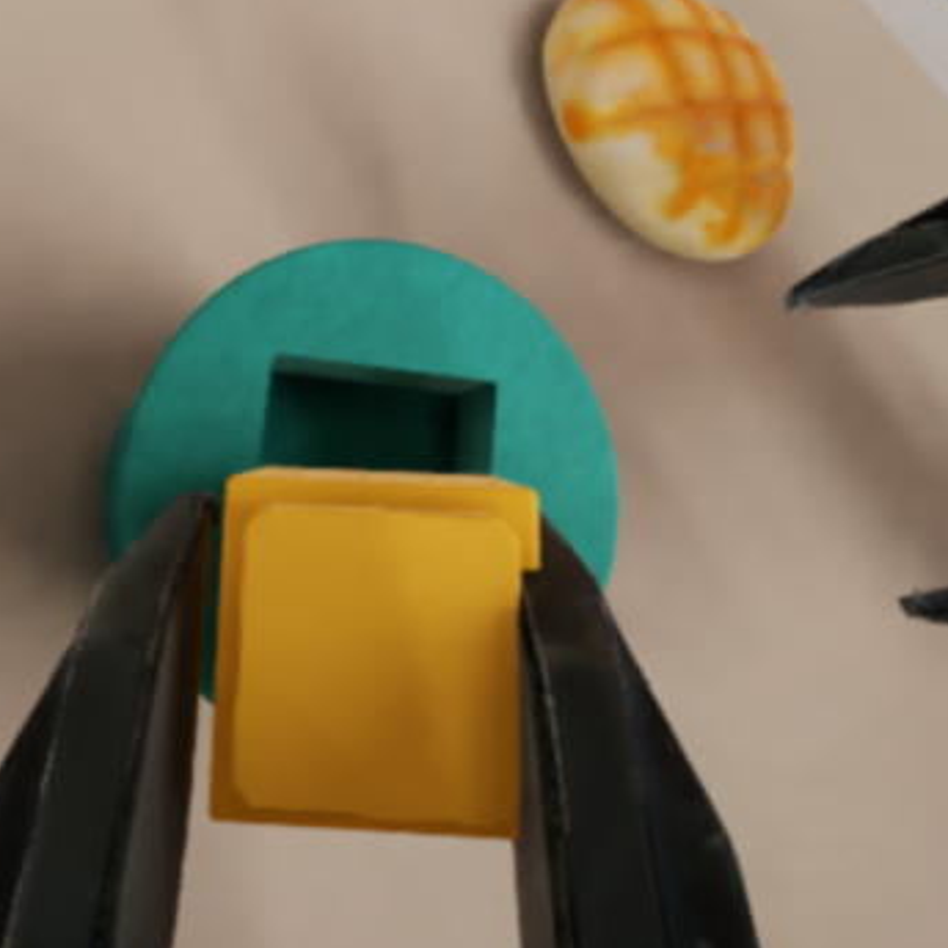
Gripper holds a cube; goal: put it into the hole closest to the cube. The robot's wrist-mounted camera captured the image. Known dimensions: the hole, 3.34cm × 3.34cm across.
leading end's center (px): (376, 597)
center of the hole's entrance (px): (374, 485)
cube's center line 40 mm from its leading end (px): (377, 654)
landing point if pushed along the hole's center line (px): (367, 591)
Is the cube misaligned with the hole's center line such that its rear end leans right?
no
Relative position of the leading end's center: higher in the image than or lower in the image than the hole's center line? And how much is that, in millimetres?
lower, 14.0 mm
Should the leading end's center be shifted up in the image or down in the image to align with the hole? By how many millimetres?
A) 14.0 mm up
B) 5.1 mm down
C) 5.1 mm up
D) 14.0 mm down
A
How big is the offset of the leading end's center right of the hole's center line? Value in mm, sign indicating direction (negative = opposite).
-1.1
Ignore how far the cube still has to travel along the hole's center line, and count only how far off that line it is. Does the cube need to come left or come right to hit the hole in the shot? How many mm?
Right, 1.1 mm
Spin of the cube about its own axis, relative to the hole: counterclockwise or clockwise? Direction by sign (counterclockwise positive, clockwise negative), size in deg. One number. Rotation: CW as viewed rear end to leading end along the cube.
5
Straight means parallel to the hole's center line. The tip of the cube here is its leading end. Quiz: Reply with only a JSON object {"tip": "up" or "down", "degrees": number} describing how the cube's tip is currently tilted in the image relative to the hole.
{"tip": "up", "degrees": 2}
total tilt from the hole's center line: 8°
